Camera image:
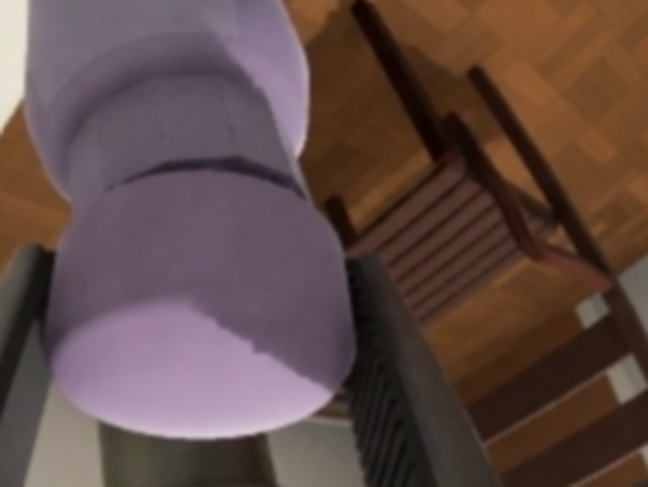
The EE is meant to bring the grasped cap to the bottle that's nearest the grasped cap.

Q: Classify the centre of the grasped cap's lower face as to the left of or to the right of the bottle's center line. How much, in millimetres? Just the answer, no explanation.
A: 0 mm

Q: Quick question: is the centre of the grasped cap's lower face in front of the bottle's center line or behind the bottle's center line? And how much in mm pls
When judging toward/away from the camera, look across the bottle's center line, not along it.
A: 0 mm

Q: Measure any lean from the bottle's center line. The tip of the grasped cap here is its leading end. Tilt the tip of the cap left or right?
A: Left

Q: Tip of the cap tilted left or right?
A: Right

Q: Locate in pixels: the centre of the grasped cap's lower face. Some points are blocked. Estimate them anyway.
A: (199, 264)

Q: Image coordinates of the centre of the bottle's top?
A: (195, 243)

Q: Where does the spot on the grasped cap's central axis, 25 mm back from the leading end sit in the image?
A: (199, 378)

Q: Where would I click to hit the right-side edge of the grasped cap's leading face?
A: (340, 254)

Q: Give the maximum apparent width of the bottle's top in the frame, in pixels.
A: 244 px

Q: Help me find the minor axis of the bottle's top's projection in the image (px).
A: 149 px

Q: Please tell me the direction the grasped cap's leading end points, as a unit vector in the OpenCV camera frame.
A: [0.01, -0.73, 0.68]

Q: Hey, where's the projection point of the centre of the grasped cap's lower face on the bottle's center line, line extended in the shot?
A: (199, 263)

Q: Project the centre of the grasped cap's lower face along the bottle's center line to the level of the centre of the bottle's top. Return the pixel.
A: (195, 244)

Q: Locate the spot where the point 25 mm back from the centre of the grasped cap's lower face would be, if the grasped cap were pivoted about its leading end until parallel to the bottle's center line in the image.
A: (221, 376)
